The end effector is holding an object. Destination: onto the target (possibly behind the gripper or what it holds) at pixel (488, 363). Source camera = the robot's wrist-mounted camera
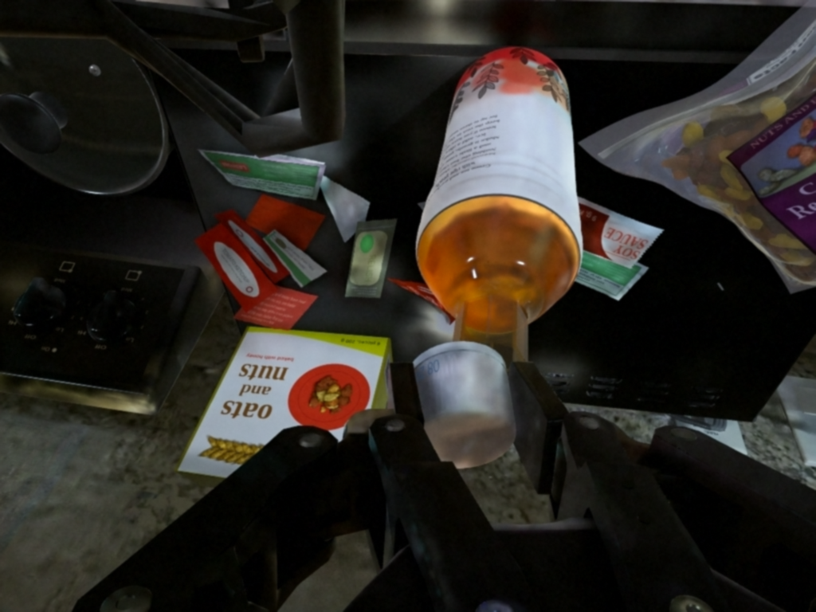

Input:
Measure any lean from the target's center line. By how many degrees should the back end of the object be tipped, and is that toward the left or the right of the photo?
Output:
10°, toward the left.

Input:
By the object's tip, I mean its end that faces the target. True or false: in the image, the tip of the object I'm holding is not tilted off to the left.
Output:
False

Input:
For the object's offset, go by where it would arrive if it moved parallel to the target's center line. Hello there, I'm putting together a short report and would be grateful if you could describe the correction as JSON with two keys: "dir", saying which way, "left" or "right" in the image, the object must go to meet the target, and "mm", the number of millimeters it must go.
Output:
{"dir": "right", "mm": 10}

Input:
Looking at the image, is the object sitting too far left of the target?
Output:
Yes

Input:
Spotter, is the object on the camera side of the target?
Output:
Yes
